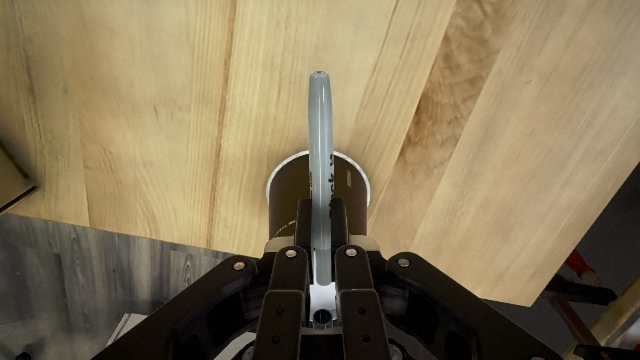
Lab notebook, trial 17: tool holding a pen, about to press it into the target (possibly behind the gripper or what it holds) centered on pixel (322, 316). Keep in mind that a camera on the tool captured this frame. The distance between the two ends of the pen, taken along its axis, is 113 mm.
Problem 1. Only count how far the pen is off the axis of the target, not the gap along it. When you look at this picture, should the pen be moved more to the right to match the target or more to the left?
left

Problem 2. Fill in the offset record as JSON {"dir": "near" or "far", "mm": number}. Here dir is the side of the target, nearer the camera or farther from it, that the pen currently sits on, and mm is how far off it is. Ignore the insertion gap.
{"dir": "near", "mm": 4.3}
